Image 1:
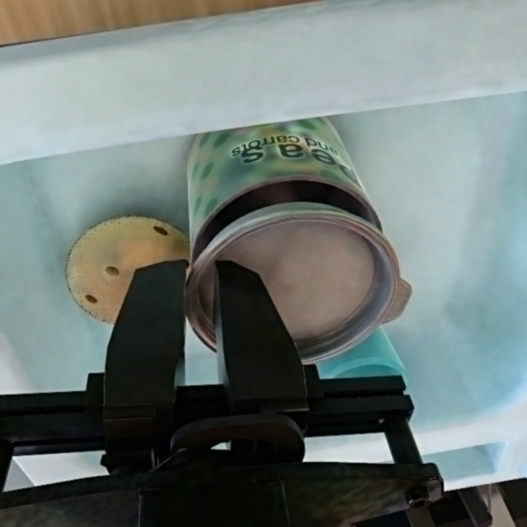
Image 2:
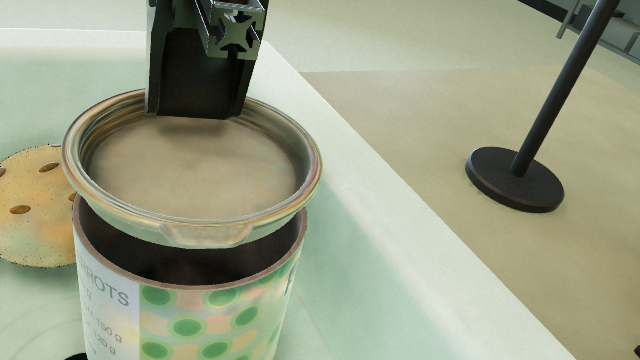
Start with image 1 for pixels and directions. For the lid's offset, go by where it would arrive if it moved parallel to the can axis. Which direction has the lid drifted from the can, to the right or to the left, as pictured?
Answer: It has drifted to the left.

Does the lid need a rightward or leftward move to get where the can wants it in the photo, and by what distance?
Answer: Rightward, 1.3 mm

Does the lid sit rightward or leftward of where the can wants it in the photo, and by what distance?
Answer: Leftward, 1.3 mm
